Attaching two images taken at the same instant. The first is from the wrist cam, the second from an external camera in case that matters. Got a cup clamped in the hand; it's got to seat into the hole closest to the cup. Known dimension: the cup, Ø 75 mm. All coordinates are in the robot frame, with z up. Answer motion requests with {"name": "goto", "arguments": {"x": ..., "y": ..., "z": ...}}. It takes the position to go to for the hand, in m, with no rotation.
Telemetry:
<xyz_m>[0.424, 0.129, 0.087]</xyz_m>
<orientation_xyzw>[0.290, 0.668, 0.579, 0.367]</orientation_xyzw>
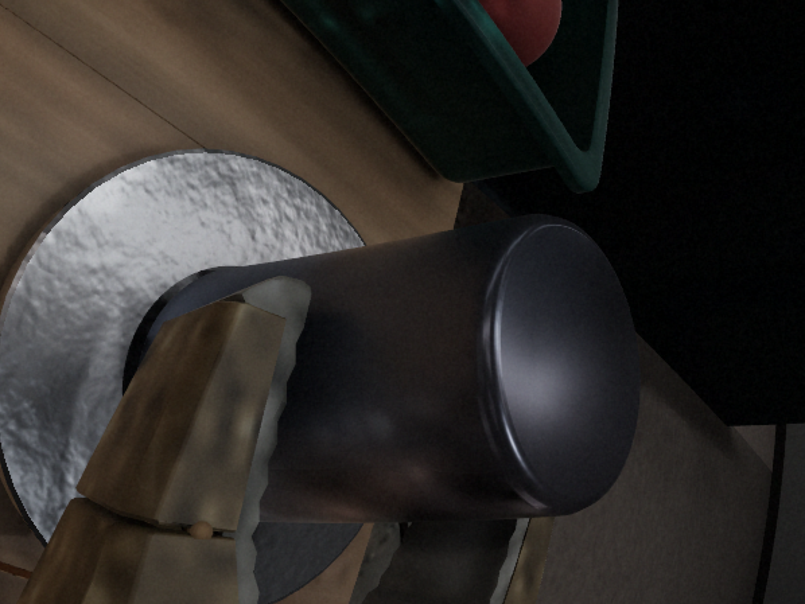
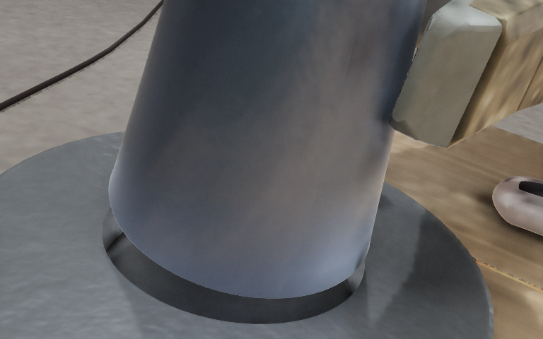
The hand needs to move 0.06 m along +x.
{"name": "goto", "arguments": {"x": 0.484, "y": 0.129, "z": 0.087}}
